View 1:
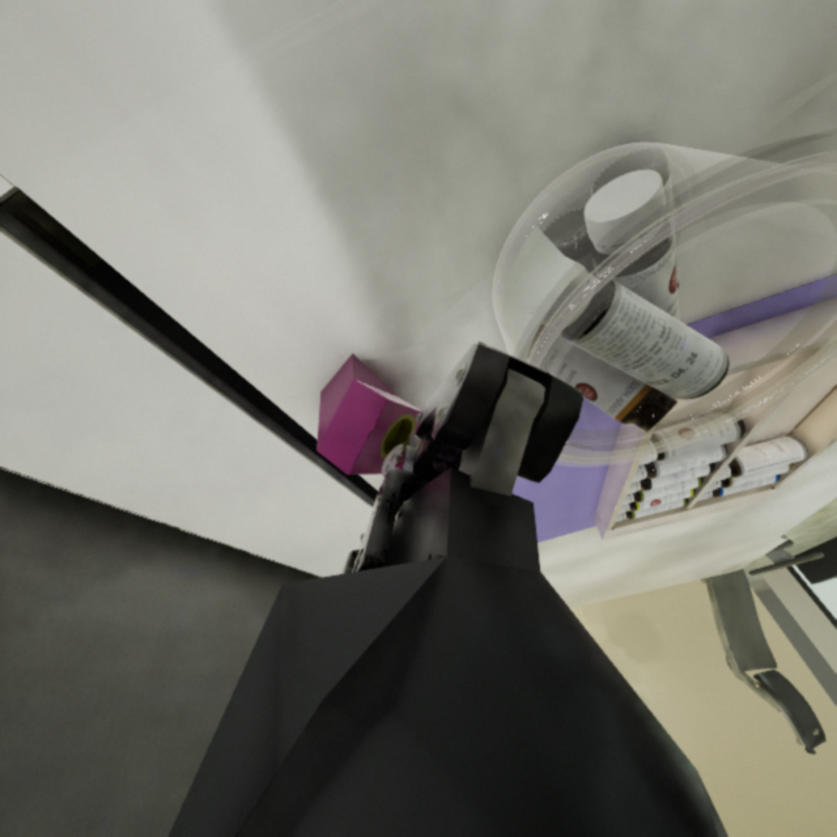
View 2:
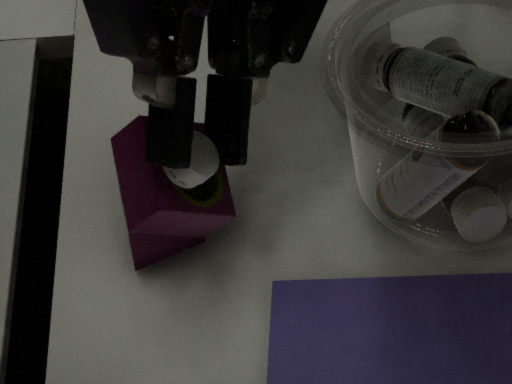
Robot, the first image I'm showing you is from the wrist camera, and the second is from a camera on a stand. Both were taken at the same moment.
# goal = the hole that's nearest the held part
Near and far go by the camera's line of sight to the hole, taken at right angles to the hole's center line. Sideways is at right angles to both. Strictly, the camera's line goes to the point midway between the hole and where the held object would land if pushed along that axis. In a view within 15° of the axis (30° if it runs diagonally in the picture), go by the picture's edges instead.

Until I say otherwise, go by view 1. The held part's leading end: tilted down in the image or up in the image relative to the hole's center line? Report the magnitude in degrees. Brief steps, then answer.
Leading end at (394, 460)
10 mm back along its center line: (408, 470)
If it were straight, that would be at (408, 470)
The difference has a component of 0.3 px up in the image
At about 1.93 px/mm, that's 0.3 / 1.93 = 0.2 mm
Its tail end leans asin(0.2 / 10) = 1° that way, so its leading end points down in the image
Final answer: 1° down
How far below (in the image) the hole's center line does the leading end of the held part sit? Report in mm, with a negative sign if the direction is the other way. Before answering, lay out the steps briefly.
Leading end at (394, 460), hole at (398, 437)
Gap along the axis ≈ 5.3 mm
Pushed straight in, it lands at (387, 455)
Its miss has a component of 21.4 px down in the image
Scale that way ≈ 1.85 px/mm
Offset = 21.4 / 1.85 = 11.6 mm
Final answer: +11.6
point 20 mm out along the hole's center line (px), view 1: (427, 456)
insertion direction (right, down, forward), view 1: [-0.77, -0.46, 0.44]
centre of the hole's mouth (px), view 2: (196, 176)
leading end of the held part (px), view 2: (181, 166)
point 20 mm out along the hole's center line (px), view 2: (223, 156)
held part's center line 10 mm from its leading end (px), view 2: (194, 156)
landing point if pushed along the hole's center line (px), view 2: (174, 171)
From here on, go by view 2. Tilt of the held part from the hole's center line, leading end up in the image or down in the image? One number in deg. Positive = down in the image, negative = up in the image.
0
